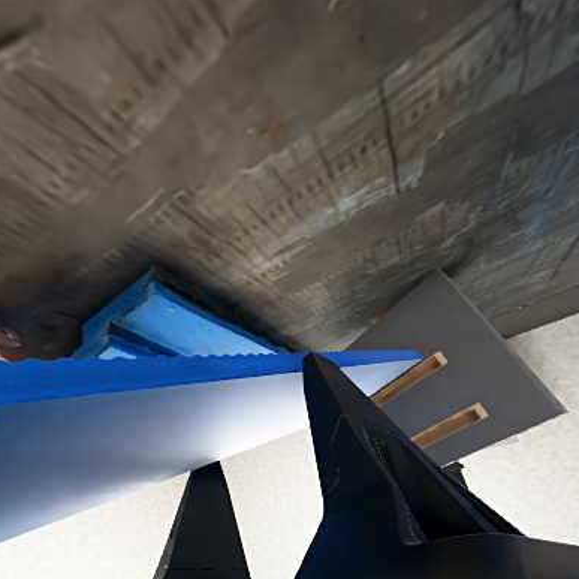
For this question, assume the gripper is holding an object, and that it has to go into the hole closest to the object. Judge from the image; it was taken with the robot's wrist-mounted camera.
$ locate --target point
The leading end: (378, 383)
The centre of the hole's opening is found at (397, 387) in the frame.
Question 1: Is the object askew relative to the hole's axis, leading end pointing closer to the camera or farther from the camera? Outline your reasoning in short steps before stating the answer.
Leading end at (378, 383)
50 mm back along its center line: (347, 391)
If it were straight, that would be at (339, 379)
The difference has a component of 8.5 px closer to the camera
At about 1.4 px/mm, that's 8.5 / 1.4 = 6.1 mm
Its back end leans asin(6.1 / 50) = 7° that way, so its leading end points farther from the camera
=> farther

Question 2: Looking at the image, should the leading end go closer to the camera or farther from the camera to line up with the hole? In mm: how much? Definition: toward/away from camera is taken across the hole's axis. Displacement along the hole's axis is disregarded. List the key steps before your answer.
Leading end at (378, 383), hole at (397, 387)
Gap along the axis ≈ 29.2 mm
Pushed straight in, it lands at (397, 385)
Its miss has a component of 0.4 px farther from the camera
Scale that way ≈ 1.26 px/mm
Offset = 0.4 / 1.26 = 0.3 mm
=> closer, 0.3 mm

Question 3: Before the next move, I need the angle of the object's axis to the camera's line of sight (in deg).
22°

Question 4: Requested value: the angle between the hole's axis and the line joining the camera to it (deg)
25°
